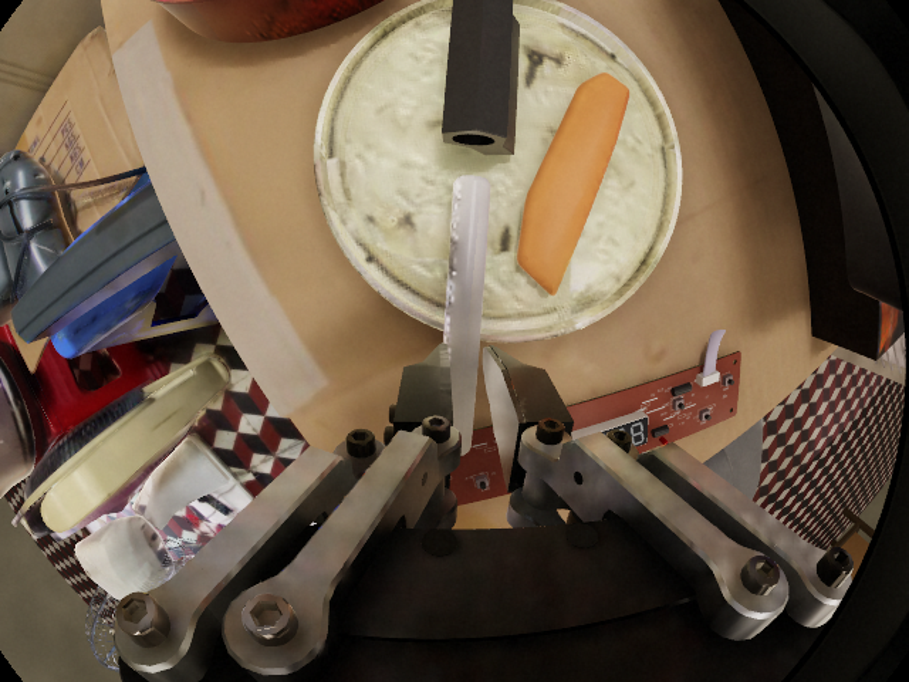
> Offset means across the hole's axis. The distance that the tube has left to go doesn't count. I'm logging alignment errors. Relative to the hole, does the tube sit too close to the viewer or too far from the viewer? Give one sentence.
It sits too far from the viewer.
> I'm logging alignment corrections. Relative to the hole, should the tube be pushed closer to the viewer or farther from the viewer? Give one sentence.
It should be pushed closer to the viewer.
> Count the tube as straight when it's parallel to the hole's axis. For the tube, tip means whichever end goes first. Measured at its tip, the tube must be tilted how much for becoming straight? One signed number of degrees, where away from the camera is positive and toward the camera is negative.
-4°
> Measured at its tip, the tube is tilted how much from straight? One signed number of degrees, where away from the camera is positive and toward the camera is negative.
+4°
